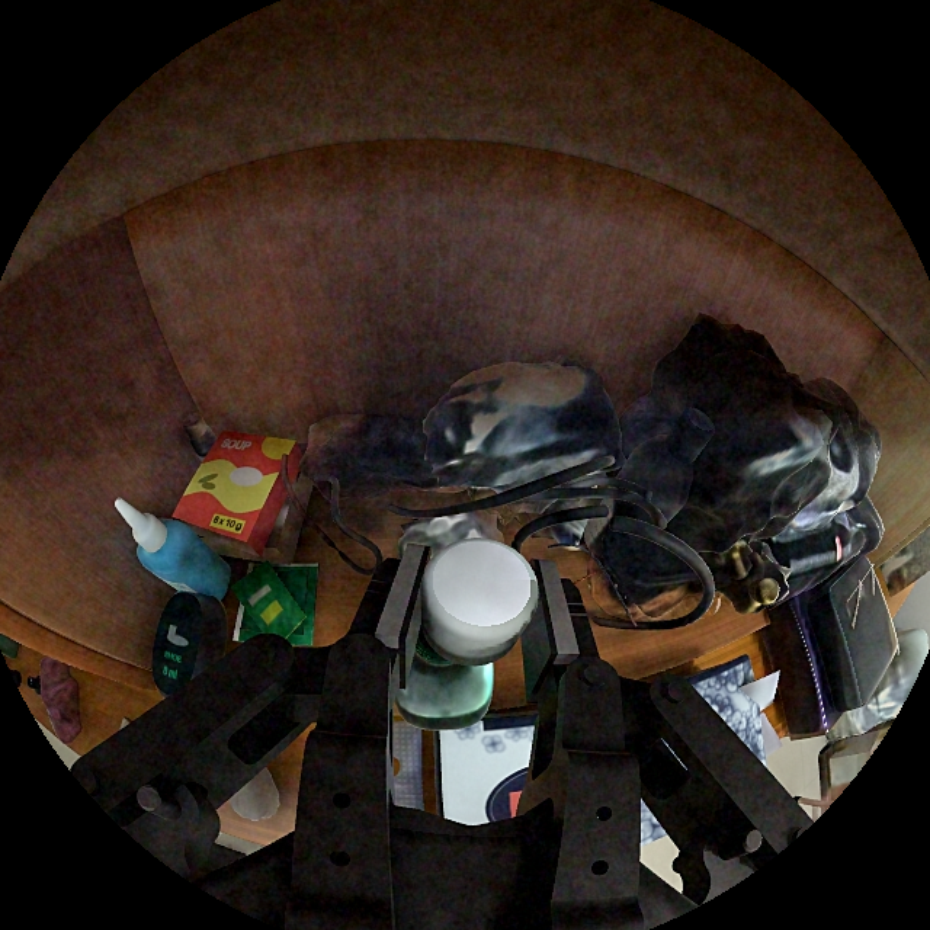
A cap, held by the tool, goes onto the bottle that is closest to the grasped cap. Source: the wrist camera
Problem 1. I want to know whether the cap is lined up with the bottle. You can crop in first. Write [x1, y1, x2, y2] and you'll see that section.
[340, 480, 570, 710]
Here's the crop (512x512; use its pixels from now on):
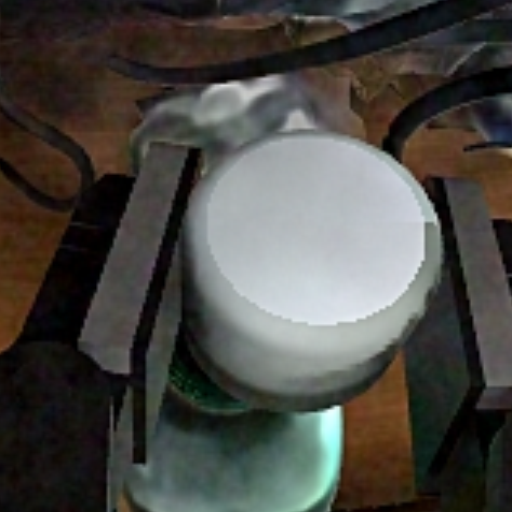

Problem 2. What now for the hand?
Tilt the cap's tail end 10° toward the bottom of the picture, pivoting on its lower end. Move the cap 0.9 cm to the left. Then slide it straight on.

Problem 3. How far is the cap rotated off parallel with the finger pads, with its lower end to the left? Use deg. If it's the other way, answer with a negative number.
0

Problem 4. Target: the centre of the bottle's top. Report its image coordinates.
(226, 323)

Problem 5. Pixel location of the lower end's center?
(293, 309)

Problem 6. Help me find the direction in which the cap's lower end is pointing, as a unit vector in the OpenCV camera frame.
[-0.10, 0.76, 0.64]

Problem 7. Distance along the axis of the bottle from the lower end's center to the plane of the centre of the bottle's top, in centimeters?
Hard to tell from nearly end-on: about 0 to 1.2 cm. A look from the side would settle it.
